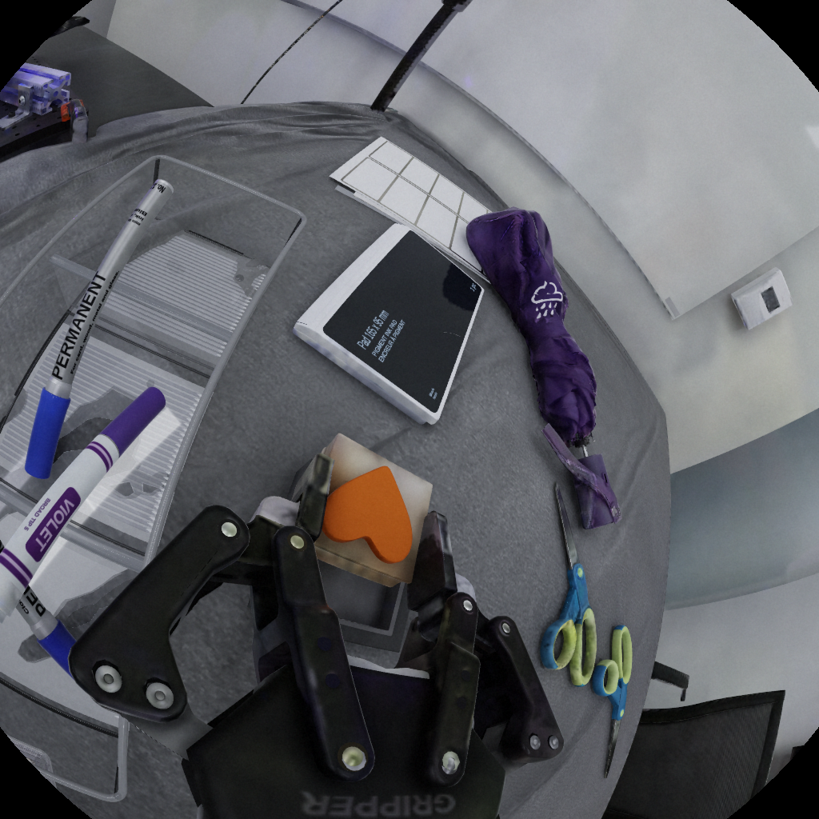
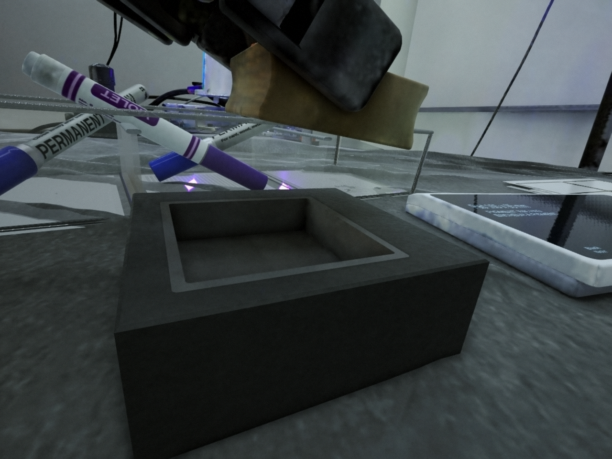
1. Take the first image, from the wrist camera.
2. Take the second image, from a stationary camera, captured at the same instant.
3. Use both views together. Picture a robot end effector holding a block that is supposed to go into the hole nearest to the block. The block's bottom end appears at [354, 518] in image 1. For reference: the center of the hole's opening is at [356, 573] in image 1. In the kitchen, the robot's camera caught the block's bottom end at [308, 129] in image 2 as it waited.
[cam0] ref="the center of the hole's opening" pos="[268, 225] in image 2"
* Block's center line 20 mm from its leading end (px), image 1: [377, 506]
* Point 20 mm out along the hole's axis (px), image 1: [374, 573]
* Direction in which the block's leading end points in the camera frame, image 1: [-0.56, 0.47, 0.68]
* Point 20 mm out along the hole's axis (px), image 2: [271, 155]
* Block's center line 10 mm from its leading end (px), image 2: [314, 97]
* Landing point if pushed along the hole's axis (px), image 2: [302, 203]
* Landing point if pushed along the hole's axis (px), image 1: [333, 524]

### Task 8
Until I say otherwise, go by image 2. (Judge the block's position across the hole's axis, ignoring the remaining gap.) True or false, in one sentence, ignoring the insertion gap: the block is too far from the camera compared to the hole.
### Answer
True, it is too far from the camera.

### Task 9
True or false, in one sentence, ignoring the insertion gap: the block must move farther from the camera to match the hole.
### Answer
False, it must not move farther from the camera.

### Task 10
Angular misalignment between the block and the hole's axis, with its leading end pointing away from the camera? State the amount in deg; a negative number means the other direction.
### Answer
-2

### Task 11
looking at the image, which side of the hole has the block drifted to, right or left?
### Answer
right

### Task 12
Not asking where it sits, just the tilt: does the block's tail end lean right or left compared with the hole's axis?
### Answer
Right

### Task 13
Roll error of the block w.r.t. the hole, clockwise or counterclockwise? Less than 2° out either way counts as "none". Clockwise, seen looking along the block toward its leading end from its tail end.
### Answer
Clockwise

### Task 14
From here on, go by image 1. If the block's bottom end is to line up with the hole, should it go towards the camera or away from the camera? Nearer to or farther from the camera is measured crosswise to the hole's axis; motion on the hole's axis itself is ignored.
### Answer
Away

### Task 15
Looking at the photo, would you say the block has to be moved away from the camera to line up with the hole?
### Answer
Yes
